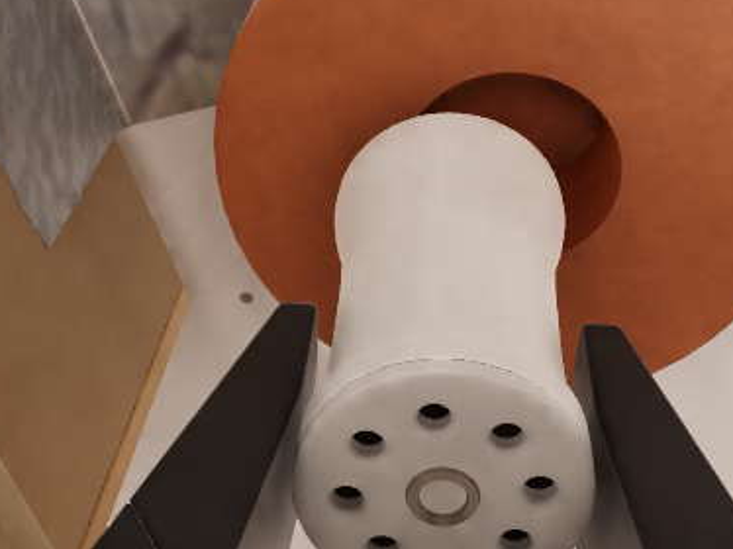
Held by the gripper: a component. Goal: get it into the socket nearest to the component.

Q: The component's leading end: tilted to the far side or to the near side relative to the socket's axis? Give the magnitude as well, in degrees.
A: Far side, 2°

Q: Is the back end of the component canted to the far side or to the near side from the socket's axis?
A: Near side

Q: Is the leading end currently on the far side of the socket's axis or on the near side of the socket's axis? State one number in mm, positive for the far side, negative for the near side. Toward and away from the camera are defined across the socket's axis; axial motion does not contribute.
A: -2

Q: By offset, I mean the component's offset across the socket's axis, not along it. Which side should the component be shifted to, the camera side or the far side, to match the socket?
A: The far side, 2 mm.

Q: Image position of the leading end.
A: [449, 209]

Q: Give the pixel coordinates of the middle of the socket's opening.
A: [510, 172]

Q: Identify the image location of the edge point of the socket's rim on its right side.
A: [621, 176]

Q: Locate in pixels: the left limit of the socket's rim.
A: [400, 168]

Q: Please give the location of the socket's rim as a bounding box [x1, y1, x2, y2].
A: [401, 72, 622, 264]

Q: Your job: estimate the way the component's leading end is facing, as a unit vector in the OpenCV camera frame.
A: [0.03, -0.47, 0.88]

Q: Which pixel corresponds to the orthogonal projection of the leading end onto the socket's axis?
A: [510, 222]

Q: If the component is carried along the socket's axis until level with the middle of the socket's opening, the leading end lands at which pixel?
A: [453, 160]

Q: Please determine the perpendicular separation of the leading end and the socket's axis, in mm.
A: 8 mm
